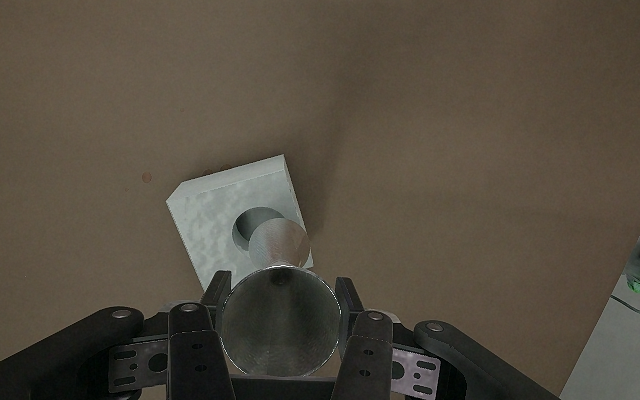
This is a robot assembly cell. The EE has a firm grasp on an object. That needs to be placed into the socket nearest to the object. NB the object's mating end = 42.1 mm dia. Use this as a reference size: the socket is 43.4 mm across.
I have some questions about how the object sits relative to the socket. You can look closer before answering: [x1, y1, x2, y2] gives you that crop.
[150, 90, 460, 400]
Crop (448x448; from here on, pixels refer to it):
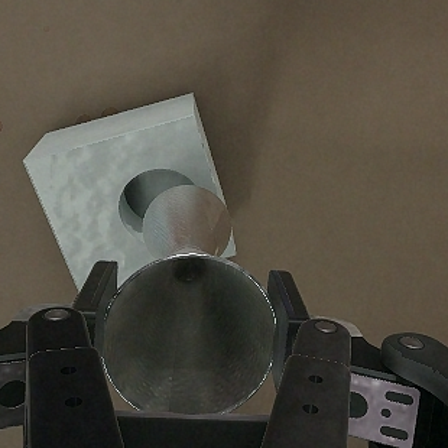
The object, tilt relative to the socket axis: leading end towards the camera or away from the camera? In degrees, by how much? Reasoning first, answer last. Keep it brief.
If it were straight, the object would be seen about 26° from end-on
It's seen about 15° from end-on
Its tail end leans 26 - 15 = 11° towards the camera, so its leading end points away from the camera
Answer: away, 11°
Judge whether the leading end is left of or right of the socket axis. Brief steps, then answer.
Leading end at [187, 228], socket at [161, 208]
Gap along the axis ≈ 25.7 mm
Pushed straight in, it lands at [187, 206]
Its miss has a component of 25.7 px right
Scale that way ≈ 1.94 px/mm
Offset = 25.7 / 1.94 = 13.2 mm
Answer: right
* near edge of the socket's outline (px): [162, 168]
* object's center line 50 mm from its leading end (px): [188, 261]
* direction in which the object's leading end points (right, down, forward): [-0.11, -0.13, 0.98]
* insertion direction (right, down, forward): [-0.11, -0.33, 0.94]
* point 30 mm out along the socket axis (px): [158, 234]
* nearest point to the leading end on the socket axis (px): [159, 230]
